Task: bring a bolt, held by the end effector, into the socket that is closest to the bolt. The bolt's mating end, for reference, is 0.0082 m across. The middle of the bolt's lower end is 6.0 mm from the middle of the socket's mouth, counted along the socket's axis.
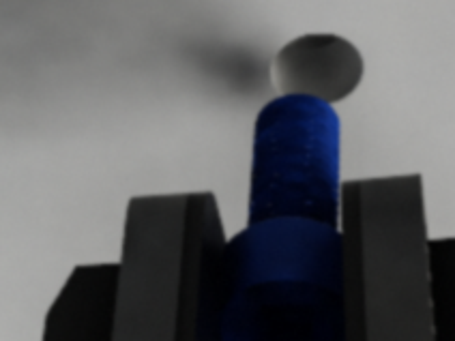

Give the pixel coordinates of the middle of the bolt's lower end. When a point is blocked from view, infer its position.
x=297, y=125

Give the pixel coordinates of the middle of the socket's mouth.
x=317, y=70

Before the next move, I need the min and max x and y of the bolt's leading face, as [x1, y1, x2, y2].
[254, 91, 340, 158]

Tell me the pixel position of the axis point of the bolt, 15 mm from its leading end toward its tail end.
x=292, y=229

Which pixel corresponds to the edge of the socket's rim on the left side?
x=272, y=76

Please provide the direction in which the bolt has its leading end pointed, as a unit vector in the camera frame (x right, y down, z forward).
[0.06, -0.67, 0.74]

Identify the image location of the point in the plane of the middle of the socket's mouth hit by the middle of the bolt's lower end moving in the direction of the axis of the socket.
x=293, y=86

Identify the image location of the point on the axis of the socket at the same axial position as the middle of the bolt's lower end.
x=321, y=109

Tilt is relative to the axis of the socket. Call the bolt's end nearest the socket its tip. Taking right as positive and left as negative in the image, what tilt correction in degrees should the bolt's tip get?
-5°

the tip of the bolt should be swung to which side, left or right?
left

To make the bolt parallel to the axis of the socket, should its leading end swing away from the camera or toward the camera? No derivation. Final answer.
Toward

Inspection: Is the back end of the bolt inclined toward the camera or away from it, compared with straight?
The back end is inclined 2° toward the camera.

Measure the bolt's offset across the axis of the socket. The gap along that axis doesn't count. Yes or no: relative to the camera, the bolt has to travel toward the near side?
Yes

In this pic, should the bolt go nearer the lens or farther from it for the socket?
Nearer
